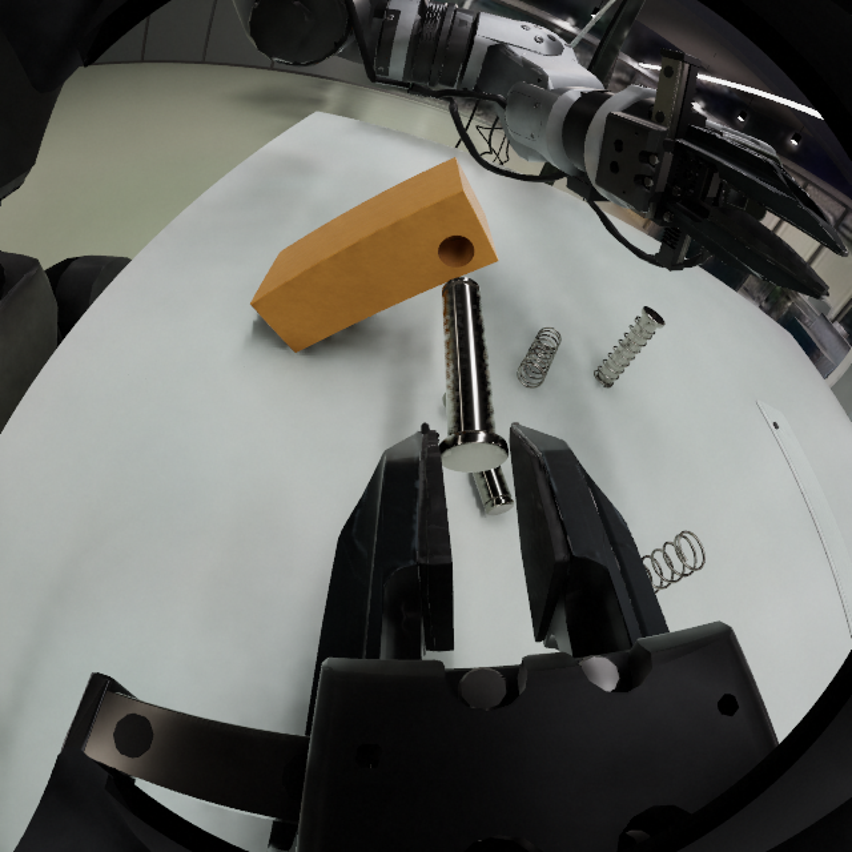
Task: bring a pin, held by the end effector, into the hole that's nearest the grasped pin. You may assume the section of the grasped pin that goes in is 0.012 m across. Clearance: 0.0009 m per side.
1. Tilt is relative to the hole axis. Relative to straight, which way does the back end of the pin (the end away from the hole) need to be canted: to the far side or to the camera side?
Camera side

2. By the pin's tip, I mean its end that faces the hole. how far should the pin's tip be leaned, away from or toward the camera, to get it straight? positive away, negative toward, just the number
+10.4°

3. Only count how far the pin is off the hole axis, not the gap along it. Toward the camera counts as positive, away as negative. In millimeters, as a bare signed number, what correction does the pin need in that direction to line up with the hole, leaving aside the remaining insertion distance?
-2.3
